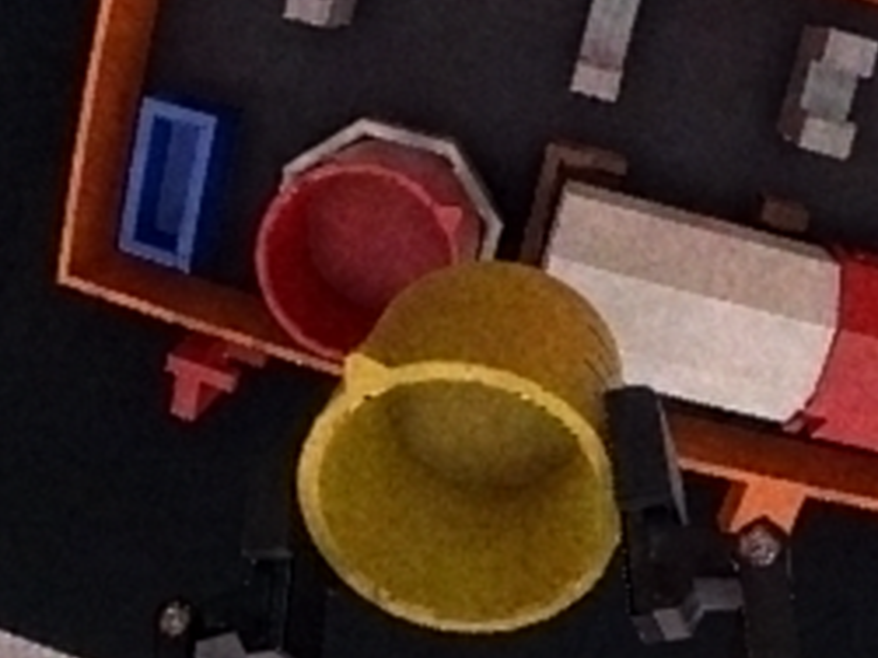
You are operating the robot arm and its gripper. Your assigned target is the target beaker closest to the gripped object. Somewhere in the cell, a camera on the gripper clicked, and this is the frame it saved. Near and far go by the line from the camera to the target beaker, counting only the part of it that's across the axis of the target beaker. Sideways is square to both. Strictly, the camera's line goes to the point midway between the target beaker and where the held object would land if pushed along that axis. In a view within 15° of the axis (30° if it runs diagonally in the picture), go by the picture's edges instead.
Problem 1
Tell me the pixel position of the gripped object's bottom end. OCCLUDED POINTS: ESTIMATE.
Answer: (493, 381)
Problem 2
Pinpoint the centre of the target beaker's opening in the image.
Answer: (356, 266)
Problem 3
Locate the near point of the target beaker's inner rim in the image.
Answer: (400, 183)
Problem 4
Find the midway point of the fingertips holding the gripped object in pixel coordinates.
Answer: (461, 472)
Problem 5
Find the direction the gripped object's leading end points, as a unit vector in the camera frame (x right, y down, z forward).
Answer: [0.15, -0.22, 0.96]
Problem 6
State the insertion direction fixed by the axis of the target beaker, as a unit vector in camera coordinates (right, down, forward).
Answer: [0.12, -0.15, 0.98]
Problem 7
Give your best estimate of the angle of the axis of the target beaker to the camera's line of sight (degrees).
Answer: 21°
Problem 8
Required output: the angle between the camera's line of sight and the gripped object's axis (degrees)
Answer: 27°
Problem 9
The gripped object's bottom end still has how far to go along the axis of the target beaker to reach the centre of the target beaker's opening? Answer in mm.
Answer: Hard to tell from this far: roughly 51 to 77 mm. A closer look would settle it.
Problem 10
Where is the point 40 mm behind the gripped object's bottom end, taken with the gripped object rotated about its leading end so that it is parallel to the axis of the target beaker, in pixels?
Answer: (467, 483)
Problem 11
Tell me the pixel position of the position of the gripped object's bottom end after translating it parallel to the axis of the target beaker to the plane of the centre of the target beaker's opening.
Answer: (520, 274)
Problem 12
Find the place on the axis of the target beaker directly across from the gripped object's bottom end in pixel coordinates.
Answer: (269, 365)
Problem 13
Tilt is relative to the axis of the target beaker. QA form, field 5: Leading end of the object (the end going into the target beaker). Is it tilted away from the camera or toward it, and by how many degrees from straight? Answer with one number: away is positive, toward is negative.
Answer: -4°
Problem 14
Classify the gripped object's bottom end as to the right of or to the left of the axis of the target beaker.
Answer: right
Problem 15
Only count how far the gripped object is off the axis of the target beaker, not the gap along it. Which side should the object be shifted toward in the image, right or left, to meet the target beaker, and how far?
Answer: Left, 38 mm
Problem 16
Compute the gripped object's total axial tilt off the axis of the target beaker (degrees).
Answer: 4°
